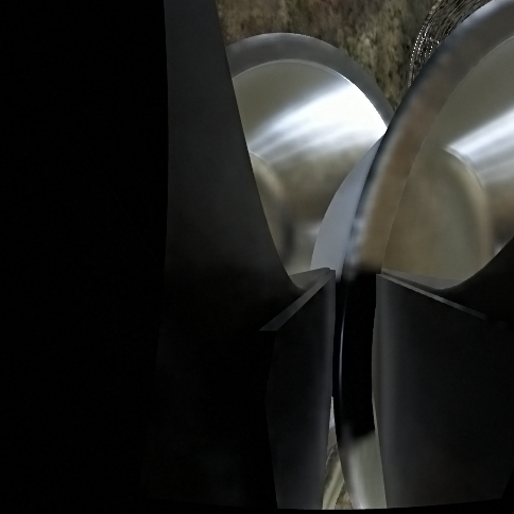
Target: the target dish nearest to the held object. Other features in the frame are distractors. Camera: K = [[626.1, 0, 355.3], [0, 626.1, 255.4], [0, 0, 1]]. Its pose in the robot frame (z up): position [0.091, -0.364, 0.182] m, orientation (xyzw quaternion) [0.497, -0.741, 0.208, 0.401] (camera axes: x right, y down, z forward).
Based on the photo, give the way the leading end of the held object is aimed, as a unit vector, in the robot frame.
[-0.03, -0.16, -0.99]
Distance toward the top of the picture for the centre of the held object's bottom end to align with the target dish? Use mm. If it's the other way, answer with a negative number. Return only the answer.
1
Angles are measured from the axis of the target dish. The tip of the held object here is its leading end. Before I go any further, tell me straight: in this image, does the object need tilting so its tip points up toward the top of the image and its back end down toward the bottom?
No
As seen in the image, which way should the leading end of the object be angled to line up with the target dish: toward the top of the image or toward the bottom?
bottom
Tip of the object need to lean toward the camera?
Yes
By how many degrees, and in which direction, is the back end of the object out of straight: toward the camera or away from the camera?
9°, toward the camera
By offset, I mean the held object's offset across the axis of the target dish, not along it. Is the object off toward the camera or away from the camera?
toward the camera
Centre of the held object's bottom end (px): [404, 273]
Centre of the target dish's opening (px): [311, 259]
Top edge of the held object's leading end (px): [425, 147]
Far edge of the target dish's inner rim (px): [410, 271]
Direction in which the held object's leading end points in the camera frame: [-0.70, -0.13, 0.70]
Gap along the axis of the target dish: 37 mm
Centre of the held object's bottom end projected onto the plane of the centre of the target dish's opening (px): [309, 261]
